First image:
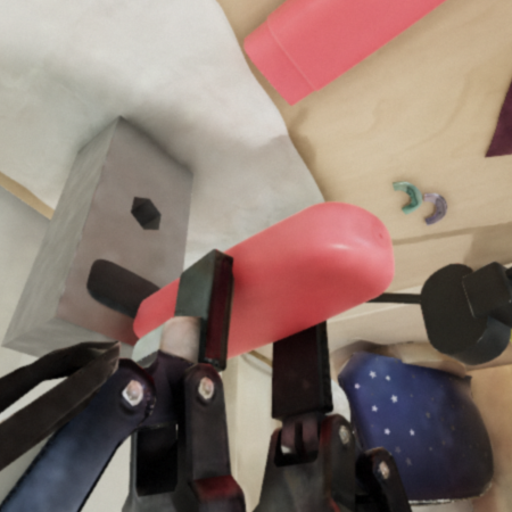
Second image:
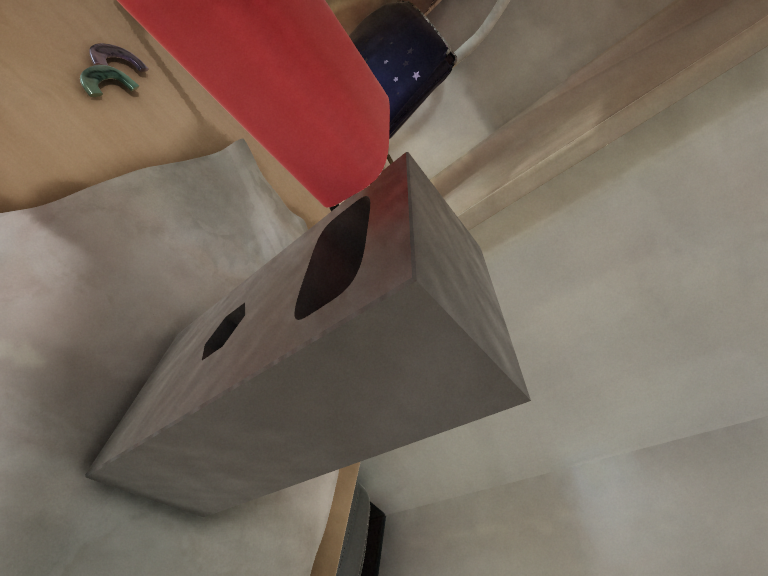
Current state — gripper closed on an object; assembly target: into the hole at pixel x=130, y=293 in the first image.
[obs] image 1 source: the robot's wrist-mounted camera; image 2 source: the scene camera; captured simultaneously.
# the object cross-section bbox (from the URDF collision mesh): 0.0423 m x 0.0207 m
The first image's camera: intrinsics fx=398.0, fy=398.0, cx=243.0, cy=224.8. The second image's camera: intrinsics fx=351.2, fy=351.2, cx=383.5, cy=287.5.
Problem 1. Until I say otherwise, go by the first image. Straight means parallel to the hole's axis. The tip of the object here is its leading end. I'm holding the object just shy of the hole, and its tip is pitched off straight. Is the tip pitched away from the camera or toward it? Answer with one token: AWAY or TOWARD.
AWAY
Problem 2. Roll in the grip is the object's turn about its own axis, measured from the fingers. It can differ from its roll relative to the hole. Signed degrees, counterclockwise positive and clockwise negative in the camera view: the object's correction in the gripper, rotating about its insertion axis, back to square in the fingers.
4°
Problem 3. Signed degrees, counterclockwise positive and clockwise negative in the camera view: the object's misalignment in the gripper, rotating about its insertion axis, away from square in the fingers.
-4°
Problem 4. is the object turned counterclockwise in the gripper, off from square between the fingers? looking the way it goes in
no
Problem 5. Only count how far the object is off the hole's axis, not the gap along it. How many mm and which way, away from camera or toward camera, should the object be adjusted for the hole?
5.9 mm toward the camera.
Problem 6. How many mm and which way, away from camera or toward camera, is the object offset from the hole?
5.9 mm away from the camera.
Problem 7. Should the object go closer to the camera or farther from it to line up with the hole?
Closer
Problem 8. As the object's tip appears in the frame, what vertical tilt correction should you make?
Tip tilted up
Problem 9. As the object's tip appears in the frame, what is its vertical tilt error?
Tip tilted down
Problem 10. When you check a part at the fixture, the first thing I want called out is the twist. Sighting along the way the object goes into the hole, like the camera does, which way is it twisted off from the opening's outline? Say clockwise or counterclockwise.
clockwise
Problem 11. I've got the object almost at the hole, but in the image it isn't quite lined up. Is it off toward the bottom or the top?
bottom
